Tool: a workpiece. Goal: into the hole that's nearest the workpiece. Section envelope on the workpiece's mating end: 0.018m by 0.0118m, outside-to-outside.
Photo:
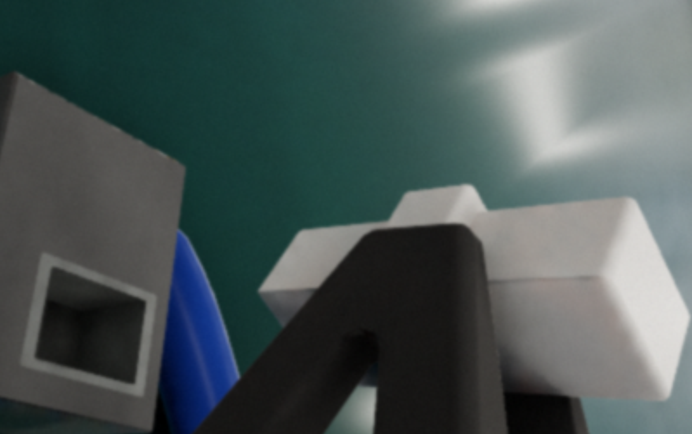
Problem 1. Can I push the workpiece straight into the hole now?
No. Tilt the workpiece's tail end 5° toward the top of the picture and 9° further from the camera, pivoting on its leading end. Turn it 30° anticlockwise, as seen from its tail end. Shift the workpiece 1.5 mm toward the top of the picture and 7.1 mm nearer to the camera. Then guide it straight in.
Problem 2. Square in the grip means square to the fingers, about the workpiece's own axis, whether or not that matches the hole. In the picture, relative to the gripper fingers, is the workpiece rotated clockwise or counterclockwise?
It's rotated clockwise.
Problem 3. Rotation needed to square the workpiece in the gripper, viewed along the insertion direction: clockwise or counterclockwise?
Counterclockwise
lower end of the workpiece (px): (308, 307)
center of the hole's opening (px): (94, 327)
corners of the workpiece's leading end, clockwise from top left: (296, 229), (358, 321), (321, 385), (252, 291)
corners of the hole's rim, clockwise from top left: (51, 265), (146, 300), (134, 385), (34, 358)
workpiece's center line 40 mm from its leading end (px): (581, 300)
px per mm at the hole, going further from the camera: 5.1
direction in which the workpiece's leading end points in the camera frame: [-0.75, 0.14, 0.65]
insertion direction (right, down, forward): [-0.83, 0.21, 0.52]
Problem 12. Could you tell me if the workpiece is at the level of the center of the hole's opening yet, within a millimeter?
no
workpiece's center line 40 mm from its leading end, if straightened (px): (597, 266)
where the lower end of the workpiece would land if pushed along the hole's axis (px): (129, 332)
